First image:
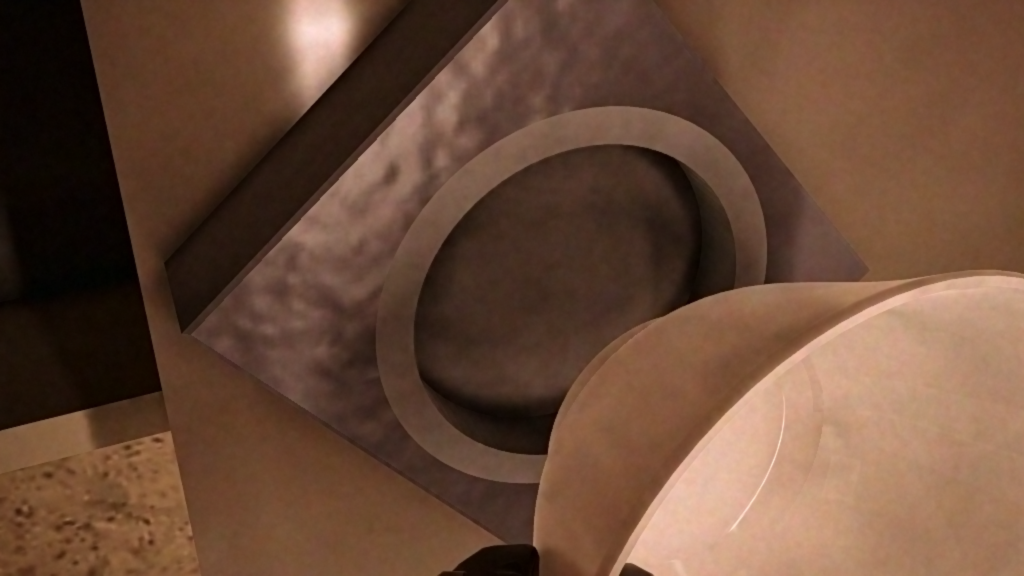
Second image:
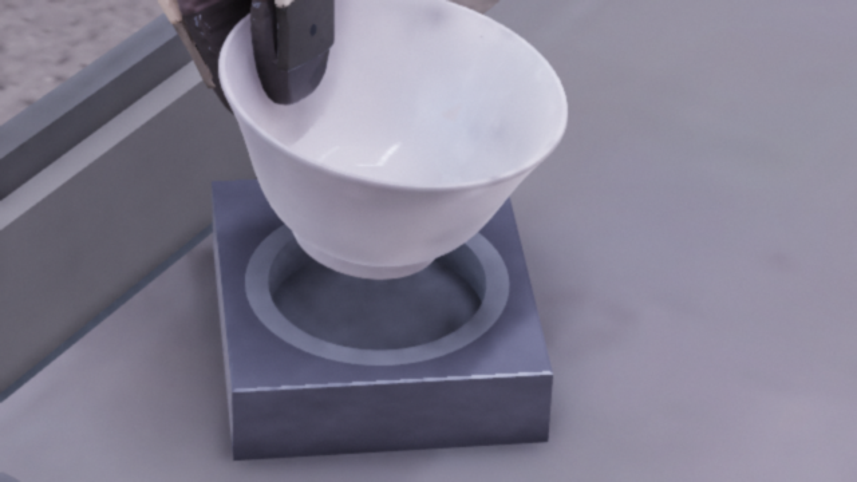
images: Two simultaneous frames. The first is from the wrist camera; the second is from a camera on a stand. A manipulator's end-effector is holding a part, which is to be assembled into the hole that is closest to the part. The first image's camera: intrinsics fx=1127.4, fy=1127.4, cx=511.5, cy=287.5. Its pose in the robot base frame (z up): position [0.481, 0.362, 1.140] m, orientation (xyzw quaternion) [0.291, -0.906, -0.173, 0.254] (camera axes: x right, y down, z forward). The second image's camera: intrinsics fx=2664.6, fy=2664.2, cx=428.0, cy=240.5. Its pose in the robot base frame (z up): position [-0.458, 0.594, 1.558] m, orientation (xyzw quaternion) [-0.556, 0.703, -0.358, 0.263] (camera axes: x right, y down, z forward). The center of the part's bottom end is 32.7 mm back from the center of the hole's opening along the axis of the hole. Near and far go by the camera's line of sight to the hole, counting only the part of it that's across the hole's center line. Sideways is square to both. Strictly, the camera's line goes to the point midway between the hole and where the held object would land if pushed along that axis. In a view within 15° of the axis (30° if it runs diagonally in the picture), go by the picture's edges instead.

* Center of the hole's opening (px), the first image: (582, 309)
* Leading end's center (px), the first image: (657, 429)
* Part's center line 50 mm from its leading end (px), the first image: (809, 556)
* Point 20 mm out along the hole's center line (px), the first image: (619, 352)
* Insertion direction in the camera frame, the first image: [-0.36, -0.46, 0.81]
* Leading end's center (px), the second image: (366, 232)
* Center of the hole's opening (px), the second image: (377, 280)
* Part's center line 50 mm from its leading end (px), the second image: (387, 122)
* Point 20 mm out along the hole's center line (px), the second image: (378, 238)
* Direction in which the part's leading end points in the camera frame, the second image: [-0.16, 0.79, 0.59]
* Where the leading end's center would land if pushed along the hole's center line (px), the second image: (365, 301)
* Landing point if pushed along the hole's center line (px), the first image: (595, 353)

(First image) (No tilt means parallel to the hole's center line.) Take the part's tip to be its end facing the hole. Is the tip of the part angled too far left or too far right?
Too far left

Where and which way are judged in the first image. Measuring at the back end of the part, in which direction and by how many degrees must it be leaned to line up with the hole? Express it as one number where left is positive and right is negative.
+7.7°

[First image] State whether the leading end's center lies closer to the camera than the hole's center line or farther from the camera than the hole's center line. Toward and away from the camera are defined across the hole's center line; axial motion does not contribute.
Farther

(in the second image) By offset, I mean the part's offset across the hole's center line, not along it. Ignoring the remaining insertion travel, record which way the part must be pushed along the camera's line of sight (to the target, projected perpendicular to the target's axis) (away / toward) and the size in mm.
Away, 13.1 mm

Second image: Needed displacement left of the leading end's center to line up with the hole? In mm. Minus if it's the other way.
-4.5

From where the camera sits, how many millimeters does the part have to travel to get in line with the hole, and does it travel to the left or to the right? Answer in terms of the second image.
4.5 mm, to the right
